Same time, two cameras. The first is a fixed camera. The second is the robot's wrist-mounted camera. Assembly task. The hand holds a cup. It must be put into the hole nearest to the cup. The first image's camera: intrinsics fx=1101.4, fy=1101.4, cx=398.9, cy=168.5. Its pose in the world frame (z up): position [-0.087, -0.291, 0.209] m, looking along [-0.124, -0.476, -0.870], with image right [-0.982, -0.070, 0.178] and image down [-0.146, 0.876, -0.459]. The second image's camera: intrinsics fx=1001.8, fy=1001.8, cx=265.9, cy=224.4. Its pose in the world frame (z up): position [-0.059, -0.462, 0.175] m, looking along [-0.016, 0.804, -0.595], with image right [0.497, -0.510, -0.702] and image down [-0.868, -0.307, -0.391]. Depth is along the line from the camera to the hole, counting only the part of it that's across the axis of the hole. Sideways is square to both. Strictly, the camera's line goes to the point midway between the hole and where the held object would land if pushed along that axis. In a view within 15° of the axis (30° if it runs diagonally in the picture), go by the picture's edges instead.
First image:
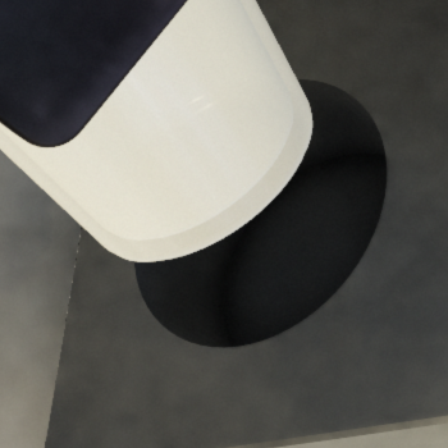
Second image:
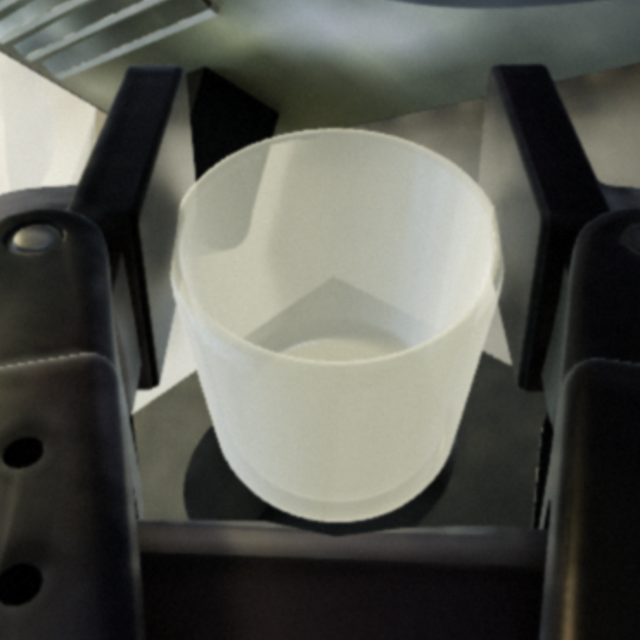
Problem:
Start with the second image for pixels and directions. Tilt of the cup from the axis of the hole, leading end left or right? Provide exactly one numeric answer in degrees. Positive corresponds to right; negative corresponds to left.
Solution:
-10

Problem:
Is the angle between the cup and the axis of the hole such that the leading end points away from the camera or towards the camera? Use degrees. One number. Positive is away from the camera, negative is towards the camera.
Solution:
+17

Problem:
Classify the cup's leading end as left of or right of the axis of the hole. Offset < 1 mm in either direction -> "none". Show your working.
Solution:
Leading end at [334, 421], hole at [316, 457]
Gap along the axis ≈ 5.8 mm
Pushed straight in, it lands at [344, 450]
Its miss has a component of 27.8 px right
Scale that way ≈ 6.83 px/mm
Offset = 27.8 / 6.83 = 4.1 mm
Final answer: right

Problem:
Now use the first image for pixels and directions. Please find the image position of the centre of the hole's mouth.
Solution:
[254, 206]

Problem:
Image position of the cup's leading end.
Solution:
[212, 178]

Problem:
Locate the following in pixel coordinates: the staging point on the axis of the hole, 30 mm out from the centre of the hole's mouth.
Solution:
[118, 96]

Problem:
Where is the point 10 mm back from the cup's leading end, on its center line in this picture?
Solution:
[172, 125]

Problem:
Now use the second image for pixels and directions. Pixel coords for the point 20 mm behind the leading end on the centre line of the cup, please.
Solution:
[334, 333]

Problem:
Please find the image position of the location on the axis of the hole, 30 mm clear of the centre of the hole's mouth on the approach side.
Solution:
[259, 294]

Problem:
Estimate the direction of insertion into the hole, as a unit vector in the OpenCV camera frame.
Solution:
[0.28, 0.83, 0.49]

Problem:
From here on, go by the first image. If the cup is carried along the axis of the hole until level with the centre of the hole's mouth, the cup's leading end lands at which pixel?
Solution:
[235, 196]
